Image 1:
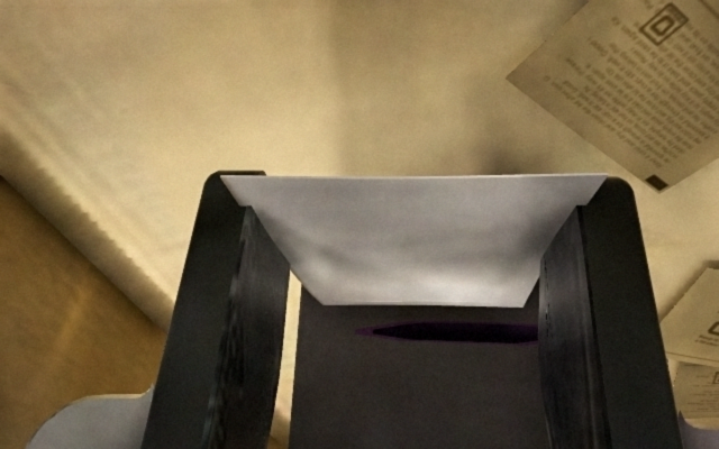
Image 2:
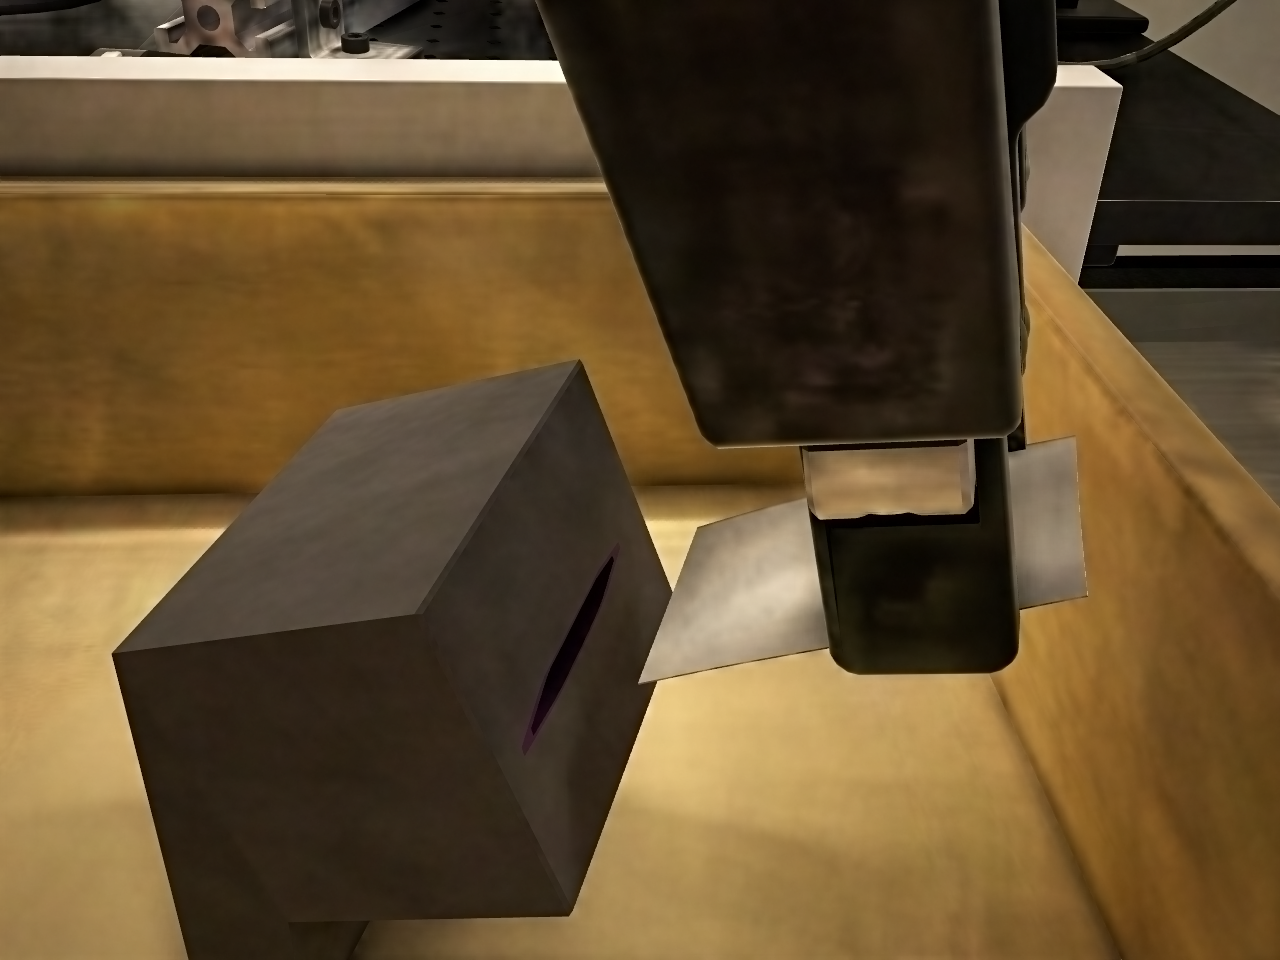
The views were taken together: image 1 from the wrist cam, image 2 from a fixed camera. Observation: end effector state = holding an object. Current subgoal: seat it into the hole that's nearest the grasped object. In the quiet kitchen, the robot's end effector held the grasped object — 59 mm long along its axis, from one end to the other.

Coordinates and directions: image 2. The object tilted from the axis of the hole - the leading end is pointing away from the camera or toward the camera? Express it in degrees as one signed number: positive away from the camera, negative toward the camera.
+1
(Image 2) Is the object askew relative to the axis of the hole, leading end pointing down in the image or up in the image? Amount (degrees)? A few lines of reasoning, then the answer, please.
Leading end at (667, 600)
50 mm back along its center line: (1013, 519)
If it were straight, that would be at (1022, 557)
The difference has a component of 38.7 px up in the image
At about 7.76 px/mm, that's 38.7 / 7.76 = 5.0 mm
Its back end leans asin(5.0 / 50) = 6° that way, so its leading end points down in the image
Final answer: down, 6°
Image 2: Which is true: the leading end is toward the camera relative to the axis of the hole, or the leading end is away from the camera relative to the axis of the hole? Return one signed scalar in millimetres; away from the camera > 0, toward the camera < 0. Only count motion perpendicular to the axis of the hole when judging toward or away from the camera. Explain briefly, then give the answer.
Image 2: leading end at (667, 600), hole at (576, 637)
Image 1: leading end at (421, 305), hole at (467, 332)
Let g be the gap along the axis, d the offset away from image 2's camera, and s the offset downward in image 2
s ≈ -3.7 mm
In image 2 it looks 13.6 mm out along the axis: 0.9 g + 0.44 d + 0.01 s = 13.6
In image 1 it looks -9.6 mm across the axis (right is positive): -0.95 d + 0.3 s = -9.6
Solving: g = 10.8 mm, d = 8.9 mm
Final answer: +8.9
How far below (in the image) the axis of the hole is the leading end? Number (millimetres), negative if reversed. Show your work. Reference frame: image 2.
Leading end at (667, 600), hole at (576, 637)
Gap along the axis ≈ 10.8 mm
Pushed straight in, it lands at (600, 609)
Its miss has a component of 25.5 px up in the image
Scale that way ≈ 6.96 px/mm
Offset = 25.5 / 6.96 = 3.7 mm
Final answer: -3.7
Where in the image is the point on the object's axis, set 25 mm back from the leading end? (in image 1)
(414, 269)
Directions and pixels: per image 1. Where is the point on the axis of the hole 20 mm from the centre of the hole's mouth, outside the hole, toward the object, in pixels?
(476, 301)
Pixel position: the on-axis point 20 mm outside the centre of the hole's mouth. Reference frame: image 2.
(708, 622)
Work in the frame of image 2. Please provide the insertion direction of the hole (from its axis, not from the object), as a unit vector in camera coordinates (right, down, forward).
[-0.91, 0.15, 0.38]
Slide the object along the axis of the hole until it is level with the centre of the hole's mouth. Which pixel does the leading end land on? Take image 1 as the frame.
(420, 321)
